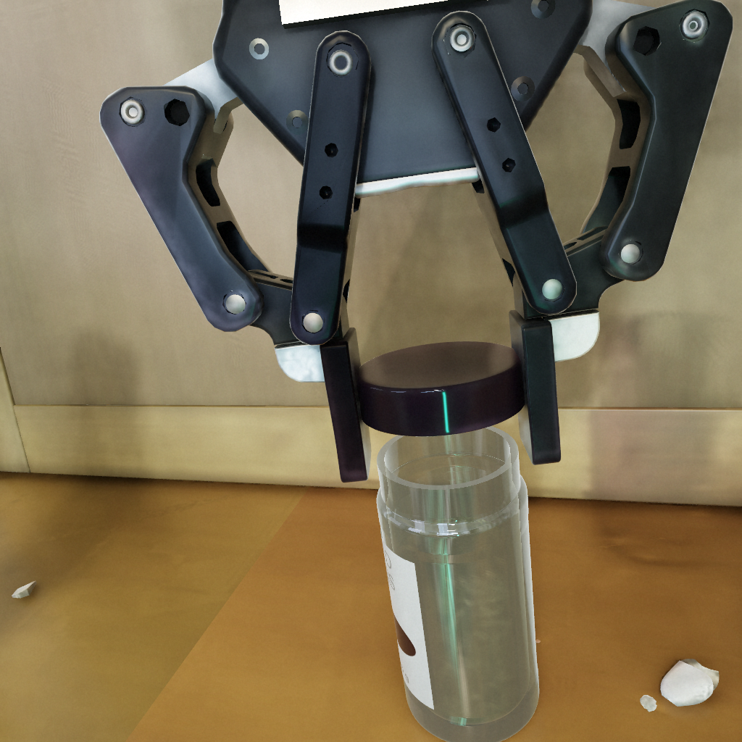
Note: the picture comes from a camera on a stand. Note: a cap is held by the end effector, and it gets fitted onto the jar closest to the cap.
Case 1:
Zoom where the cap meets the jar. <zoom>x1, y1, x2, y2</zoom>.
<zoom>260, 290, 560, 590</zoom>
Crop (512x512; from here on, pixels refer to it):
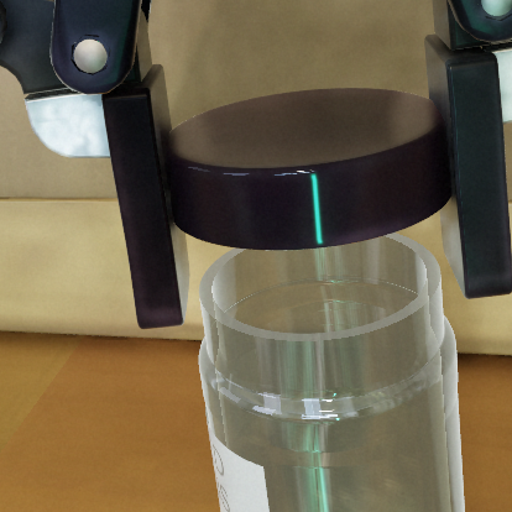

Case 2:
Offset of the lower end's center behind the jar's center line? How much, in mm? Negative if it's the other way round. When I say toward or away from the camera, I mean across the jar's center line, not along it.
1.8

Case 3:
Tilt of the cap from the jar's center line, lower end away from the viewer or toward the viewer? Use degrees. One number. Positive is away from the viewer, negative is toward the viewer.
-5

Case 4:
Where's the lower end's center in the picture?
(310, 197)

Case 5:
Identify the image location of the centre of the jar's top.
(317, 277)

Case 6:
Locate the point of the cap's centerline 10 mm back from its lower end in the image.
(303, 136)

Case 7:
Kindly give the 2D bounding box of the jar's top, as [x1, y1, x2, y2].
[198, 224, 440, 341]

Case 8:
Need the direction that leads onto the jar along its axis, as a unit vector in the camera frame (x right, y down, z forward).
[0.13, 0.93, 0.35]

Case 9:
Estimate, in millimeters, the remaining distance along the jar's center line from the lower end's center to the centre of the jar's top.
13.3 mm

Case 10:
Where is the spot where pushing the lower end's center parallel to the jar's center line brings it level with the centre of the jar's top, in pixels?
(318, 272)

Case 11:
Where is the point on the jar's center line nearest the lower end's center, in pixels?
(309, 201)
